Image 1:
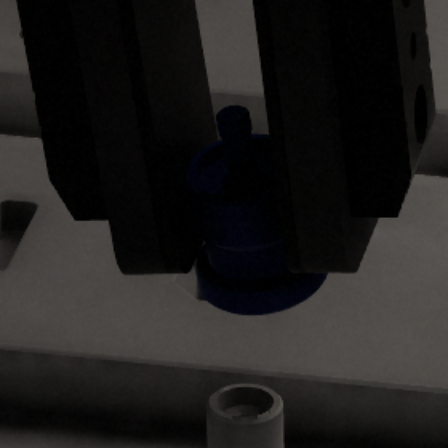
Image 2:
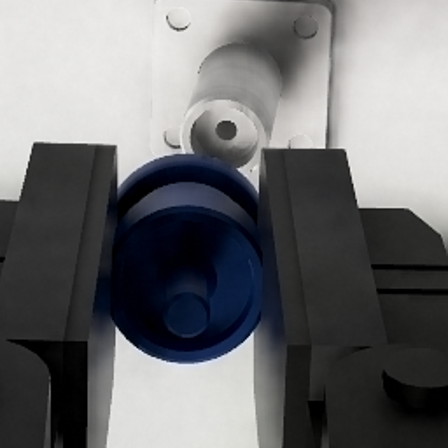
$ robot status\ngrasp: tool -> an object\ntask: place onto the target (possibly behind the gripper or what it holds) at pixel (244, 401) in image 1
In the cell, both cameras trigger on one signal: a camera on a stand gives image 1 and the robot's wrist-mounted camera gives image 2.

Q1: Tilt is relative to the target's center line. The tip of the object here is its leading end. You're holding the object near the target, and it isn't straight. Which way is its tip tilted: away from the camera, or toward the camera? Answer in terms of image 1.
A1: away

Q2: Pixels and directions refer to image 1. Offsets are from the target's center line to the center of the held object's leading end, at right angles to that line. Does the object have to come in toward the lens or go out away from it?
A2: in

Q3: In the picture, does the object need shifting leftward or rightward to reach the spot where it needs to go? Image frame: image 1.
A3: It needs shifting leftward.

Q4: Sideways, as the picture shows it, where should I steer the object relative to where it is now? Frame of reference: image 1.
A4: Further left

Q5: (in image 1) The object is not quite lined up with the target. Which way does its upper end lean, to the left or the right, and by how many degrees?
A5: To the left, 8.3°

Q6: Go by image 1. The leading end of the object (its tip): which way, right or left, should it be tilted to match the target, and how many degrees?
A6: Left, 8.3°
